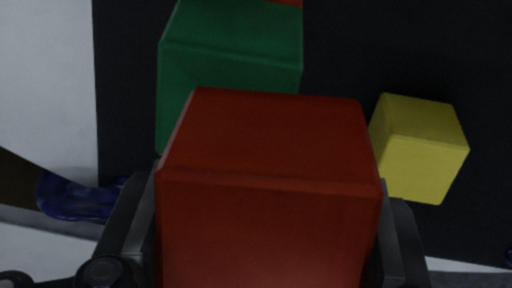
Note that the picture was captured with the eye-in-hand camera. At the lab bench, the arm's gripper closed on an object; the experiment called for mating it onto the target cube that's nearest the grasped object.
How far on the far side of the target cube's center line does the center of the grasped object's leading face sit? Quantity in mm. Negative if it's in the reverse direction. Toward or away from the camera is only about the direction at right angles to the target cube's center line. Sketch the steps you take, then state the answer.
Leading end at (270, 163), target cube at (223, 114)
Gap along the axis ≈ 28.5 mm
Pushed straight on, it lands at (274, 112)
Its miss has a component of 9.2 px closer to the camera
Scale that way ≈ 2.3 px/mm
Offset = 9.2 / 2.3 = 4.0 mm
Answer: -4.0
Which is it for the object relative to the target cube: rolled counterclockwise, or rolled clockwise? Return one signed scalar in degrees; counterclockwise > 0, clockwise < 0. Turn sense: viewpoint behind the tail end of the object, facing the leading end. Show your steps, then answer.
Across its leading end, its midline runs from (192, 157) to (348, 170)
Matched to the target cube, that would run from (193, 151) to (346, 176)
So it's rolled about 5° counterclockwise
Answer: +5
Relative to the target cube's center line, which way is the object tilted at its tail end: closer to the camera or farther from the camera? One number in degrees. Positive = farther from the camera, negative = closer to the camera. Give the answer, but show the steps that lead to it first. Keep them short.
Leading end at (270, 163)
30 mm back along its center line: (266, 220)
If it were straight, that would be at (264, 234)
The difference has a component of 12.6 px closer to the camera
At about 2.61 px/mm, that's 12.6 / 2.61 = 4.8 mm
Its tail end leans asin(4.8 / 30) = 9° that way, so its leading end points farther from the camera
Answer: -9
